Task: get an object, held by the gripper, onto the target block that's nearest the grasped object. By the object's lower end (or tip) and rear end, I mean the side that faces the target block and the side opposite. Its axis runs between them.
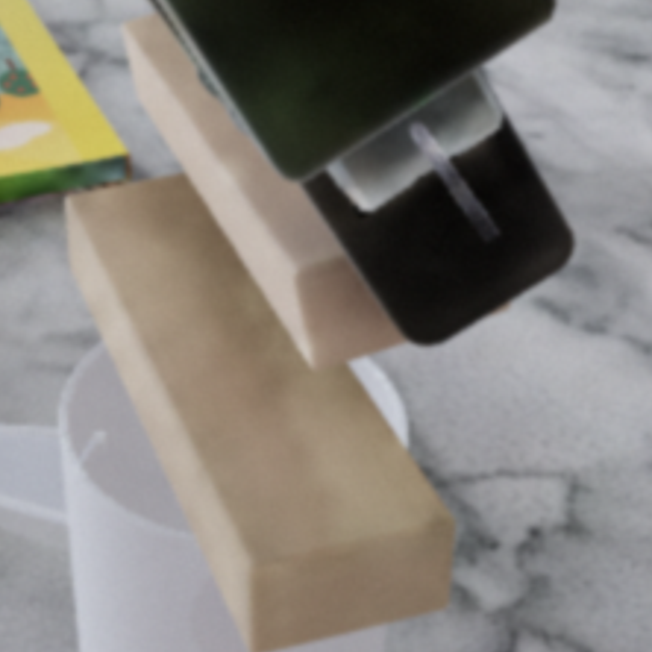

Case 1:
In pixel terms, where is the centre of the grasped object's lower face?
(294,187)

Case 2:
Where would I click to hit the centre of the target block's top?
(229,330)

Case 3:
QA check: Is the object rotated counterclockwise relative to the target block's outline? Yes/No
No

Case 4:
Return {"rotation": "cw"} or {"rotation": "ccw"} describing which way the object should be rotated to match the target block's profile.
{"rotation": "ccw"}

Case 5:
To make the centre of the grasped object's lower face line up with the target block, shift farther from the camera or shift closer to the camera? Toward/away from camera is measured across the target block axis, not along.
Closer

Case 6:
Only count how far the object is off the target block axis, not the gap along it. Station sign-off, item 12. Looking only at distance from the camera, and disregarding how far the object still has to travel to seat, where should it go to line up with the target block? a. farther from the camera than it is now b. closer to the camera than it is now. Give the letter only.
b

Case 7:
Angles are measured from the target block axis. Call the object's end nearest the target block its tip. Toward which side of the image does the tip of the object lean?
Right

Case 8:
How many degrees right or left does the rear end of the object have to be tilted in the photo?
11° right.

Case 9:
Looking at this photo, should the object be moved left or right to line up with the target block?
It should be moved left.

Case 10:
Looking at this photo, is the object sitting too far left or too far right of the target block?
It's sitting too far right.

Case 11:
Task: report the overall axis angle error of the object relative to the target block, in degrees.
11°
